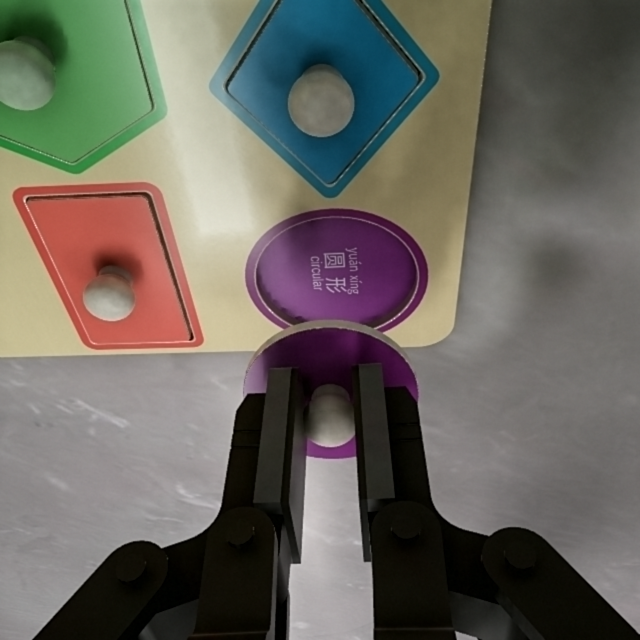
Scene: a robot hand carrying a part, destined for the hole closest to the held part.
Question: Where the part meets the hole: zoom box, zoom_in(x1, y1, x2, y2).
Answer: zoom_in(160, 150, 530, 520)
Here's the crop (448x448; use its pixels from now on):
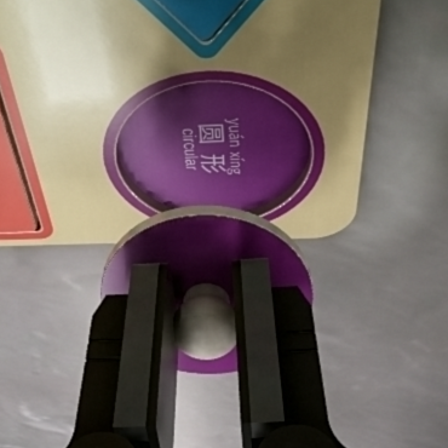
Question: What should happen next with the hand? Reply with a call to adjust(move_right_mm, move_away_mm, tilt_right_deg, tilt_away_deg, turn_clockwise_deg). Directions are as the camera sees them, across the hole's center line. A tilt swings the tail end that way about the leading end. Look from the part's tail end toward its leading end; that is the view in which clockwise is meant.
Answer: adjust(1.1, -6.8, 1, 11, 0)
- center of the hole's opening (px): (213, 159)
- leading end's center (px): (206, 289)
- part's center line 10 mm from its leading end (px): (205, 324)
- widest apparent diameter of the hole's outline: 194 px
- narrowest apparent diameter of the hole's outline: 140 px
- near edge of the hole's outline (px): (214, 81)
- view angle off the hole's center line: 43.8°
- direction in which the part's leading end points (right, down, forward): [0.03, -0.58, 0.81]
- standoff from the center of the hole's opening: 0.0310 m
